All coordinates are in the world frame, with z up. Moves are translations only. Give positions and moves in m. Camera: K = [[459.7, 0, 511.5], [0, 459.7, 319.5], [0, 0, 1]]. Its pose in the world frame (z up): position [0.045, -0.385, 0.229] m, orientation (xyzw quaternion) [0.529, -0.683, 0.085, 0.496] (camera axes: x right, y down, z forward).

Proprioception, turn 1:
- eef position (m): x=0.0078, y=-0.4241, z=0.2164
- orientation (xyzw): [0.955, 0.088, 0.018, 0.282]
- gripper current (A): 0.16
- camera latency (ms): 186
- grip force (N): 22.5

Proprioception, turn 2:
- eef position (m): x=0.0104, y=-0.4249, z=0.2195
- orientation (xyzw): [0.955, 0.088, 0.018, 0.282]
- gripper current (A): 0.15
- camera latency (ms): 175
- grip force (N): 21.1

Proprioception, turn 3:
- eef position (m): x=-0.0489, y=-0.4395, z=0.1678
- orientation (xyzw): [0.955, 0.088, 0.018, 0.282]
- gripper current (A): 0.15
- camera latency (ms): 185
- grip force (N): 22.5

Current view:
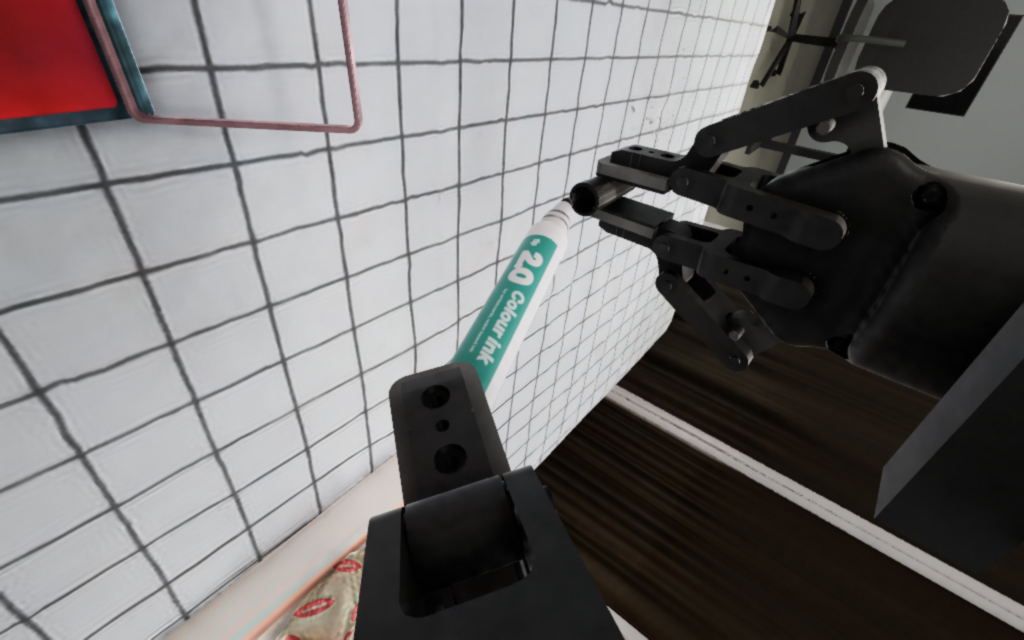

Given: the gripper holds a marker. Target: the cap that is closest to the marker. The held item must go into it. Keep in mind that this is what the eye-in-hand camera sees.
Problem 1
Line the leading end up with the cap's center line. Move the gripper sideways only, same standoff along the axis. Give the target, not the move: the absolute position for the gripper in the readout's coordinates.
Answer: x=-0.0559, y=-0.4395, z=0.1641

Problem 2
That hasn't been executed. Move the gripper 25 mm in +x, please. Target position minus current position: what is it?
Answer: x=0.0250, y=0.0000, z=0.0000
